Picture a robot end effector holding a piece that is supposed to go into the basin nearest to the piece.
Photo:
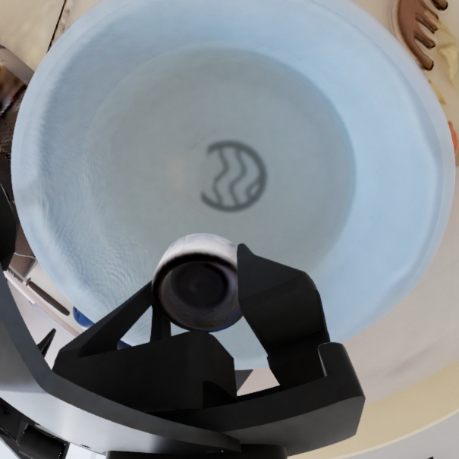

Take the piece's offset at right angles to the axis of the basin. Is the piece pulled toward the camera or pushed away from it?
pushed
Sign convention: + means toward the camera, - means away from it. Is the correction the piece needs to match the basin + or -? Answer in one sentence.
The correction is +.
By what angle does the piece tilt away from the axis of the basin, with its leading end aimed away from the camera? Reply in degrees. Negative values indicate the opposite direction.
+12
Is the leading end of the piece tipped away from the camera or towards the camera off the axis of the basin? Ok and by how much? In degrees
12° away
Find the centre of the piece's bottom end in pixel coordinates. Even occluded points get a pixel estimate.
(204, 277)
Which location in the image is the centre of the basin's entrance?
(213, 228)
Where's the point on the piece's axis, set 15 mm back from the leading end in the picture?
(201, 290)
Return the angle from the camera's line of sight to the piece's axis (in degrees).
30
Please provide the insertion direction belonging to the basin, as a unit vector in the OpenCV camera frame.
[0.10, -0.54, 0.84]
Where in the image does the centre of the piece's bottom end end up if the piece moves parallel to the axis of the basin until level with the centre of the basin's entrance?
(205, 270)
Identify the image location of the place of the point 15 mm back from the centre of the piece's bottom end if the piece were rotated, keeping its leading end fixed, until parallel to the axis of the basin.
(200, 294)
